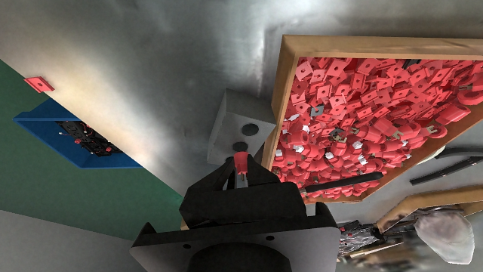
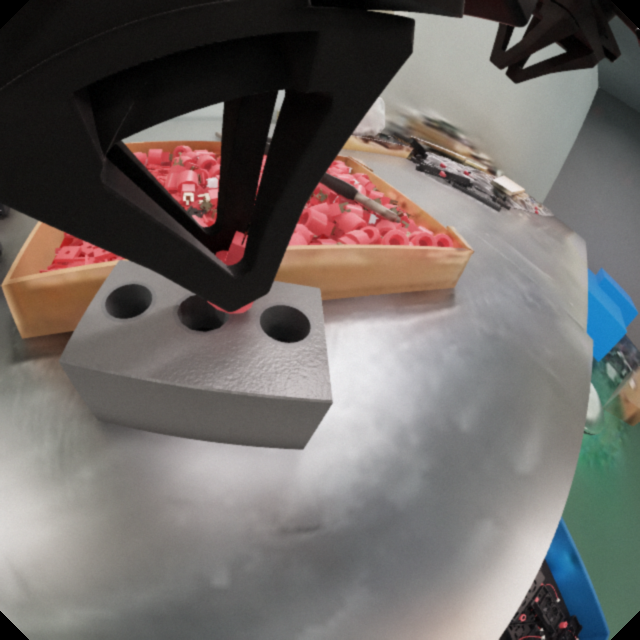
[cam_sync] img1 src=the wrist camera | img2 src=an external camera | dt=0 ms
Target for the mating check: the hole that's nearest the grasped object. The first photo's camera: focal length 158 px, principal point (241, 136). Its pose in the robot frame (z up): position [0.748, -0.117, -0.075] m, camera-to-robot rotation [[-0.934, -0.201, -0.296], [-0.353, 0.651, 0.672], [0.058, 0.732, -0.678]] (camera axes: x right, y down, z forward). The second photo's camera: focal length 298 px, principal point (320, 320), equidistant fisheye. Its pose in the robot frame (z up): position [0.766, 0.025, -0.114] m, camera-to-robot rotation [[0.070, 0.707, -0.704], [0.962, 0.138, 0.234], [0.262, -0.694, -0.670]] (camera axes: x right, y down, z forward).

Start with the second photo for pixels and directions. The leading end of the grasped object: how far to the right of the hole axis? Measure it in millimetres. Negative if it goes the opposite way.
7.7

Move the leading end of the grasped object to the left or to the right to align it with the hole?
Left

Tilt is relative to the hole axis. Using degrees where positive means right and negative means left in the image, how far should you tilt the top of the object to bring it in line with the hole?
-14°

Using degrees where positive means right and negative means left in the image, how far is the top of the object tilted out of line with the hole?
14°

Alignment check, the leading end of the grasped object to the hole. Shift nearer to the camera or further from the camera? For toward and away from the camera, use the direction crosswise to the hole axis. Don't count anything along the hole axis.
Nearer

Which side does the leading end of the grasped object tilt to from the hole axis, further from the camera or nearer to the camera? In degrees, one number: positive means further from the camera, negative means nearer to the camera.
-6

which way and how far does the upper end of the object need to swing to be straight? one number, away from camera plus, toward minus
-6°
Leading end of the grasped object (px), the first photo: (241, 154)
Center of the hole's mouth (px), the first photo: (240, 146)
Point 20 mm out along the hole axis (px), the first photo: (241, 162)
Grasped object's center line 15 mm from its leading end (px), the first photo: (242, 167)
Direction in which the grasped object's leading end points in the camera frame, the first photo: [-0.10, -0.88, 0.46]
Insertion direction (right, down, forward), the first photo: [-0.06, -0.73, 0.68]
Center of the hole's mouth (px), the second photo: (203, 311)
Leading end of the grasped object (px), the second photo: (226, 298)
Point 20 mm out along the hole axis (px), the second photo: (204, 262)
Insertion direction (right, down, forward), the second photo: [-0.26, 0.69, 0.67]
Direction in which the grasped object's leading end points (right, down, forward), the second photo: [-0.46, 0.74, 0.49]
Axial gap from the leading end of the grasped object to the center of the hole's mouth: 4.1 mm
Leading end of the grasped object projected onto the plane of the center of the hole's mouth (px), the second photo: (226, 306)
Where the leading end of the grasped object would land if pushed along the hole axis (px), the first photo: (241, 151)

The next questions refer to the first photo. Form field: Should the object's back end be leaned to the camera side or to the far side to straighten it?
The back end should be leaned 15° to the camera side.

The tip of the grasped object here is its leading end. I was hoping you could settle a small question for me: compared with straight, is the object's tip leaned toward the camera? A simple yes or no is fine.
Yes
